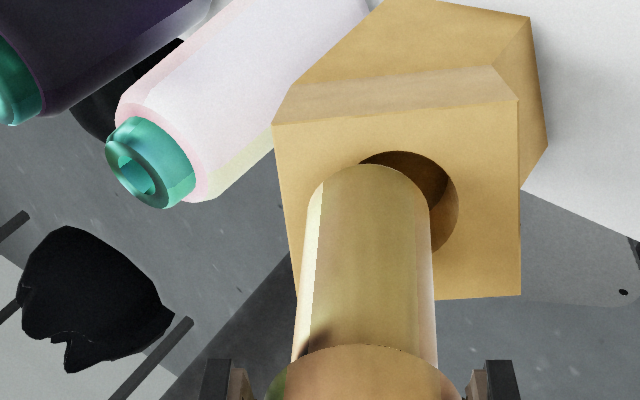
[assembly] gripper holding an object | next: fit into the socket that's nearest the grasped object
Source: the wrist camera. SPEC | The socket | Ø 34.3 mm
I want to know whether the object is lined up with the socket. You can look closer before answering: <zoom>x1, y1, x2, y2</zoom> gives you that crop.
<zoom>180, 40, 540, 400</zoom>
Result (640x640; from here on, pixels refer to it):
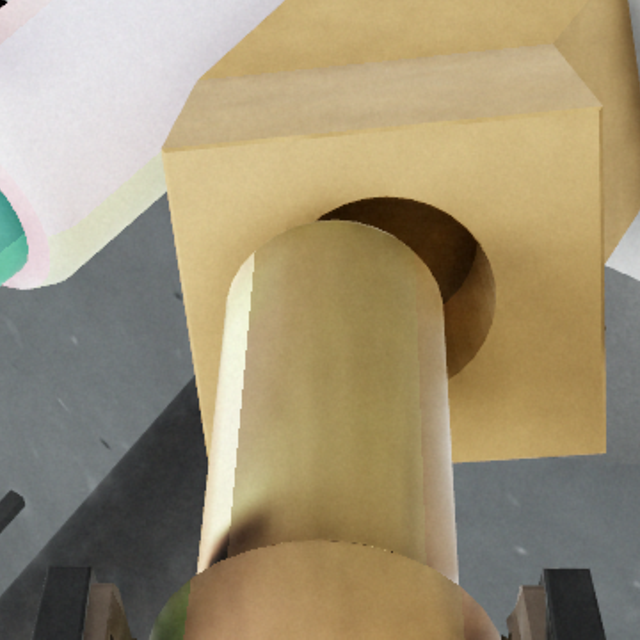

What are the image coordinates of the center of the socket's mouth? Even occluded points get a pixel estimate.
(384, 301)

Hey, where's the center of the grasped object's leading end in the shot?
(334, 307)

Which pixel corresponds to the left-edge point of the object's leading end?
(230, 309)

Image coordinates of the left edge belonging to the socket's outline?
(275, 303)

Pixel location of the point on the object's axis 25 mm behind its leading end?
(331, 407)

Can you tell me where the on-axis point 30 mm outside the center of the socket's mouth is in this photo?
(390, 389)

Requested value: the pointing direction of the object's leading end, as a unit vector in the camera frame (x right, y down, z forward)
[0.07, -0.53, 0.85]

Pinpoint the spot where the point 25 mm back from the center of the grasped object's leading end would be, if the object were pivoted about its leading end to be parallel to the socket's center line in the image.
(332, 381)

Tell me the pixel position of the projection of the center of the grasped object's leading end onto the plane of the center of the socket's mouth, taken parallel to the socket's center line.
(334, 299)

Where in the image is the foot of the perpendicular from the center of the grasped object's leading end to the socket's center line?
(385, 309)

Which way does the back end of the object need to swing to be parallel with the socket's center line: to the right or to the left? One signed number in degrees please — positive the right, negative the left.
0

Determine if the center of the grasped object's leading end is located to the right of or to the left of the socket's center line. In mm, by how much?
8 mm left

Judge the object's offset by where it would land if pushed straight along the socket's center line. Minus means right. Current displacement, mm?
8 mm

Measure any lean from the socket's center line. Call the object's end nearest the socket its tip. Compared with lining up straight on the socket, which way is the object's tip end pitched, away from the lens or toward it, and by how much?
Toward the lens, 10°
